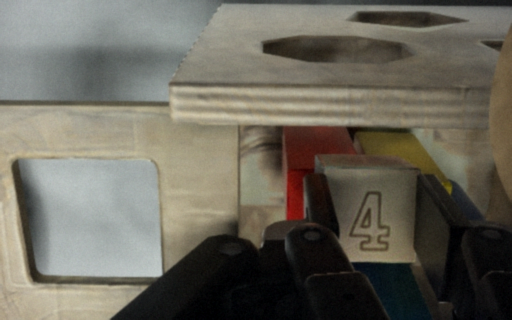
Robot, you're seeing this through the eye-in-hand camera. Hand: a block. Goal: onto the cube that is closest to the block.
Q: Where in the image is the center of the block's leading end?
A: [355, 195]

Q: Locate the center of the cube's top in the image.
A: [325, 204]

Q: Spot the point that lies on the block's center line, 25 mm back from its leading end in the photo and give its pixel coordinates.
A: [368, 213]

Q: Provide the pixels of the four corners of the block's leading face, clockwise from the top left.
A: [314, 153], [399, 155], [395, 237], [312, 235]

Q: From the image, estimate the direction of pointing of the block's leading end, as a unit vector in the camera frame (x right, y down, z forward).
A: [0.02, -0.15, 0.99]

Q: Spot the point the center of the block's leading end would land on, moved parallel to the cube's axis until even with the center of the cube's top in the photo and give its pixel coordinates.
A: [350, 181]

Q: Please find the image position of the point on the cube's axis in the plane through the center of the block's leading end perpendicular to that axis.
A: [328, 219]

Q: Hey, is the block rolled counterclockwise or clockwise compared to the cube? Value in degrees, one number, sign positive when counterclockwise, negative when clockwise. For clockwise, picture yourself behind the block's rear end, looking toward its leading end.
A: -2

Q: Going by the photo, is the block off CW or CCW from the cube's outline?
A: It's off 2° CW.

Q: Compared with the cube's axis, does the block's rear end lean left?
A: no

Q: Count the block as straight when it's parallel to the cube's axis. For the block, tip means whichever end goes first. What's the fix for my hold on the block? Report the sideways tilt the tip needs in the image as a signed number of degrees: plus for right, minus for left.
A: 4°

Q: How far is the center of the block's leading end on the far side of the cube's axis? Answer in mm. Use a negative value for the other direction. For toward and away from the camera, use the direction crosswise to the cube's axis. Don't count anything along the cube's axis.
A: -6.4

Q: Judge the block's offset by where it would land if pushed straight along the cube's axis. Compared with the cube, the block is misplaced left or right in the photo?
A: Right

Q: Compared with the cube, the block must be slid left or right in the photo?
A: Left

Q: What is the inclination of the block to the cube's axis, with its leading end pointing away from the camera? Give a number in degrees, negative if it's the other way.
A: 13

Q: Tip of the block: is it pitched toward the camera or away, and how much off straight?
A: Away, 13°
